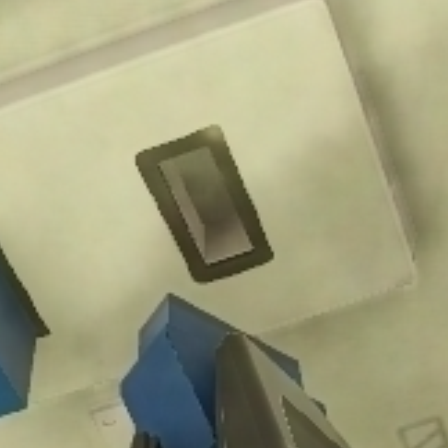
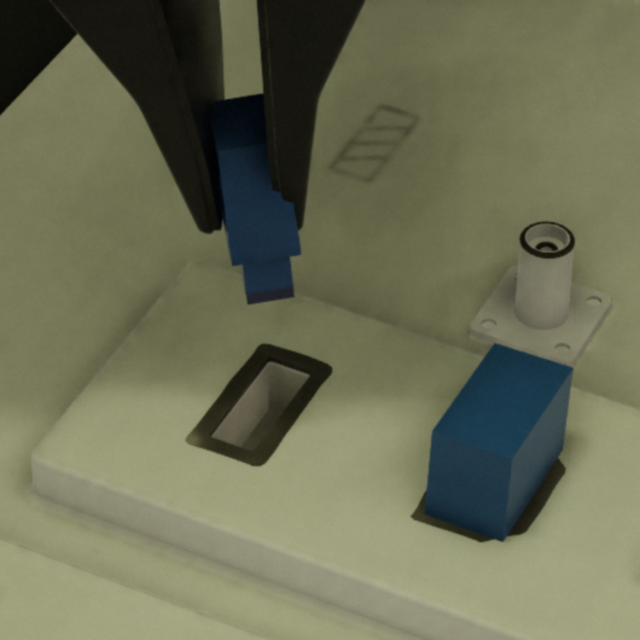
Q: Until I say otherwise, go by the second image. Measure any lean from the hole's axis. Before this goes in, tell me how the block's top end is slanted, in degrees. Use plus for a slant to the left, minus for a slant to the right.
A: +5°
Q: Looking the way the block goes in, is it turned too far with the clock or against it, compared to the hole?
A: Against it
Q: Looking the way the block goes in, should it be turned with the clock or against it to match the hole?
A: With it
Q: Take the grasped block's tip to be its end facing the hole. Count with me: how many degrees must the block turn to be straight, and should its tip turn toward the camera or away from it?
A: 6 degrees, toward the camera.
